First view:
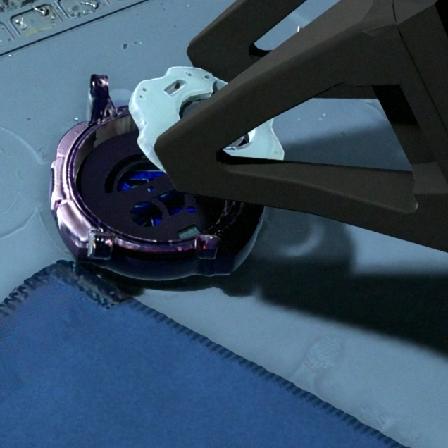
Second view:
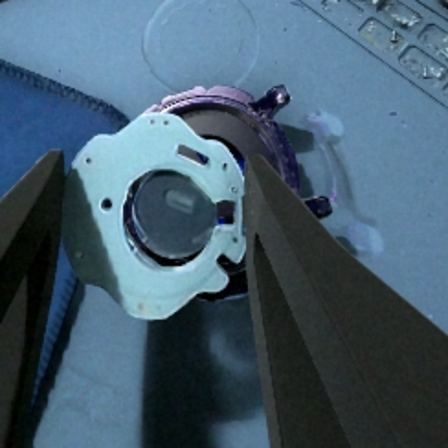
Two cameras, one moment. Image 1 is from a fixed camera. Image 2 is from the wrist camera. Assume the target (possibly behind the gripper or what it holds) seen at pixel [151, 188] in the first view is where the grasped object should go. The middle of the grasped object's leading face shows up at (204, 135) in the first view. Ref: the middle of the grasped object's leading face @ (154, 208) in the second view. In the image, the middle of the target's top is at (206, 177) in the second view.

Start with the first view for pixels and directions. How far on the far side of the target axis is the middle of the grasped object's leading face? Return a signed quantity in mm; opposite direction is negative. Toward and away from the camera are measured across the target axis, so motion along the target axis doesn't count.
-8.4
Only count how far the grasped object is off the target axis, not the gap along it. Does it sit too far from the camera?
No.
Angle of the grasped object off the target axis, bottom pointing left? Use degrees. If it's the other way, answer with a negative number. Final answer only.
15
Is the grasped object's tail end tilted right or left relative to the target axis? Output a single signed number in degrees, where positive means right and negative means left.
15
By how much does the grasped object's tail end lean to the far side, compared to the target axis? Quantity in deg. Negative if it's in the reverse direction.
8
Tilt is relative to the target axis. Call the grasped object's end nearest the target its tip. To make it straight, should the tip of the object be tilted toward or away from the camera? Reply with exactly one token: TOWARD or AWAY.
AWAY
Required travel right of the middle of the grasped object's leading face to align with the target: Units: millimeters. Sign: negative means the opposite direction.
-10.7
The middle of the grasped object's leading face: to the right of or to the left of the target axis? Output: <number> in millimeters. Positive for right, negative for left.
10.7
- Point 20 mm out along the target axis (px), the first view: (159, 137)
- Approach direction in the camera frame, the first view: [-0.09, 0.61, 0.79]
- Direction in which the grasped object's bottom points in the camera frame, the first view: [-0.36, 0.65, 0.67]
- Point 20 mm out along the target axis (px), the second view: (196, 163)
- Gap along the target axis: 33.2 mm
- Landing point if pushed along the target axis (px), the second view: (180, 223)
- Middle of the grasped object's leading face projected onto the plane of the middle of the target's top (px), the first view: (189, 221)
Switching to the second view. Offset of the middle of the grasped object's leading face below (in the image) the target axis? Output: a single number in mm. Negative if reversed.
11.4
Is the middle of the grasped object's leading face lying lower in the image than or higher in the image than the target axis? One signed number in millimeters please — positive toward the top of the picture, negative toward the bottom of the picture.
-11.4
